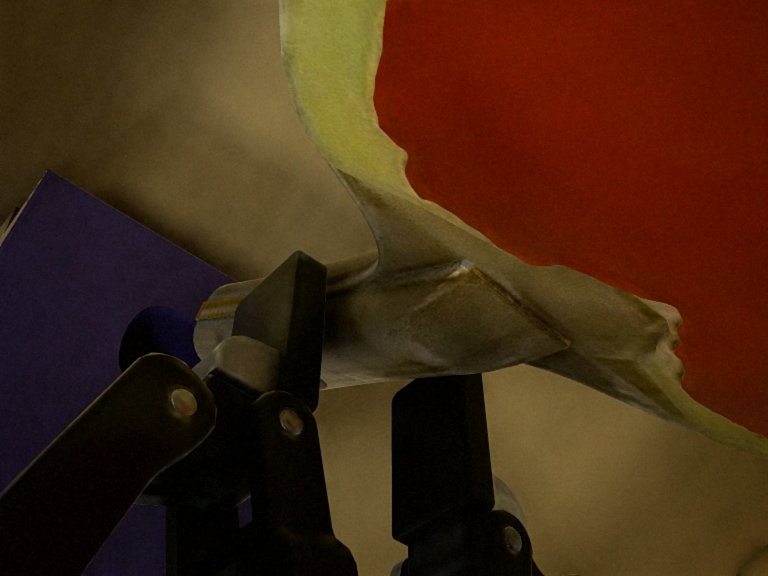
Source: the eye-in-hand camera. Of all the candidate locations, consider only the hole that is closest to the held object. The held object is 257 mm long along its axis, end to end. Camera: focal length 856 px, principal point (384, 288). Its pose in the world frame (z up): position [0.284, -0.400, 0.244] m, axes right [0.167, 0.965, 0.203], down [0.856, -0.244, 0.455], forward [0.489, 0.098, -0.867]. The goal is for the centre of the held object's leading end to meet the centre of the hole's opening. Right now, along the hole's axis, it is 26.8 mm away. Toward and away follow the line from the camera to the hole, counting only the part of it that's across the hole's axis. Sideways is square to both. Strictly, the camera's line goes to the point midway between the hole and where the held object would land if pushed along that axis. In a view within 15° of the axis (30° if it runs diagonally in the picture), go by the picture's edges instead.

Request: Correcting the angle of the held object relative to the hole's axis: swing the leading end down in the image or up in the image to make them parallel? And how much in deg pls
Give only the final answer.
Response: down, 12 deg
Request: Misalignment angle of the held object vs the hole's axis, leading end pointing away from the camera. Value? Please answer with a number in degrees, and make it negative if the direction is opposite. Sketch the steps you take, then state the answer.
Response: Leading end at (250, 342)
50 mm back along its center line: (359, 325)
If it were straight, that would be at (360, 267)
The difference has a component of 27.9 px toward the camera
At about 3.27 px/mm, that's 27.9 / 3.27 = 8.5 mm
Its tail end leans asin(8.5 / 50) = 10° that way, so its leading end points away from the camera
Answer: +10
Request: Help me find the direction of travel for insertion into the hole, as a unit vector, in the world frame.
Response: [0.57, -0.60, -0.56]
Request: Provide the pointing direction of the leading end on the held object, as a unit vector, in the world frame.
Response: [0.39, -0.53, -0.75]
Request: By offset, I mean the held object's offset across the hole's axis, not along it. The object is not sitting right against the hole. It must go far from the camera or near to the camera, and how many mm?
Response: Near to the camera, by 3.4 mm.
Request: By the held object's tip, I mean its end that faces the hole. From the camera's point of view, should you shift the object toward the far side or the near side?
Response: The near side
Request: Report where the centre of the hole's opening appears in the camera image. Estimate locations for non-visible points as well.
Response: (183, 363)
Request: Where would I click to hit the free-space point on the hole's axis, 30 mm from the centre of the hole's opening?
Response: (234, 326)
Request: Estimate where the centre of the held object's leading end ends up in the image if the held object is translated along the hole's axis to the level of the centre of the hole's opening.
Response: (204, 374)
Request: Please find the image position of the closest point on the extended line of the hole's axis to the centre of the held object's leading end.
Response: (228, 330)
